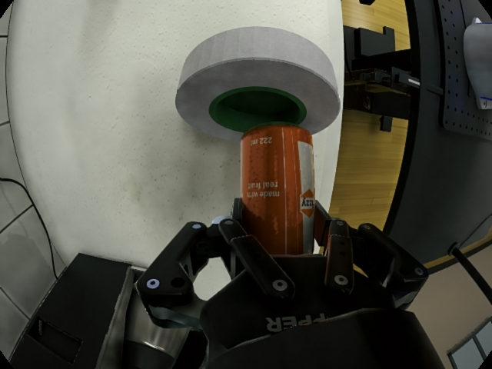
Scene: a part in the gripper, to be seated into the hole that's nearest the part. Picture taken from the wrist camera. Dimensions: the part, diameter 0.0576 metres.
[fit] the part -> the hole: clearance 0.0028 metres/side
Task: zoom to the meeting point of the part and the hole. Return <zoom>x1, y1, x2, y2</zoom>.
<zoom>150, 79, 440, 369</zoom>
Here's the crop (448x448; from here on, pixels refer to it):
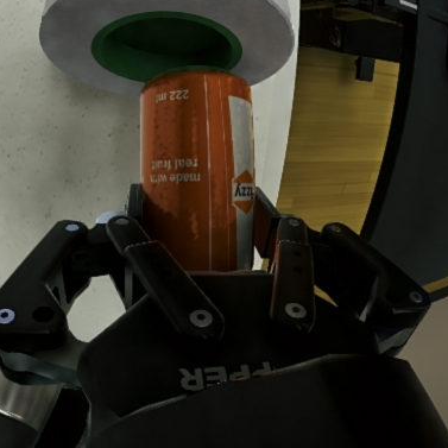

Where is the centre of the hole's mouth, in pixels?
(166, 55)

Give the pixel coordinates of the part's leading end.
(195, 81)

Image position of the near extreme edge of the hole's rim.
(162, 17)

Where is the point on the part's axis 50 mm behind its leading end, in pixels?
(197, 176)

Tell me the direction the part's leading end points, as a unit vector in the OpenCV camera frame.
[0.01, -1.00, 0.09]

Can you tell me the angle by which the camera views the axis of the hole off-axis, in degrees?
61.4°

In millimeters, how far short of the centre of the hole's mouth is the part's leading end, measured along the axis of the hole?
5.0 mm

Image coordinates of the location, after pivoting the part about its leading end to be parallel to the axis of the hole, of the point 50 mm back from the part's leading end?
(195, 176)

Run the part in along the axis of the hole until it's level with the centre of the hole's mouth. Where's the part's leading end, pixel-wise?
(195, 73)

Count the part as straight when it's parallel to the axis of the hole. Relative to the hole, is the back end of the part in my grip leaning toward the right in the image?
Yes

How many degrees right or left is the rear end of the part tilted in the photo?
1.6° right.

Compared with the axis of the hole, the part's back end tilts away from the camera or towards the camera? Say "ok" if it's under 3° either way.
away

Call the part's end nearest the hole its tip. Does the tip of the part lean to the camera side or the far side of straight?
It leans to the camera side, by 4.0°.

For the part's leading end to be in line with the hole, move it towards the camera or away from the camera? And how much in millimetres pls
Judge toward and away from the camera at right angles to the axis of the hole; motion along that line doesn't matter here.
towards, 19.8 mm

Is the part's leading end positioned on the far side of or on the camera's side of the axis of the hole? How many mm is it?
far side, 19.8 mm

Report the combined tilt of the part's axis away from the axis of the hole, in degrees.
4.3°
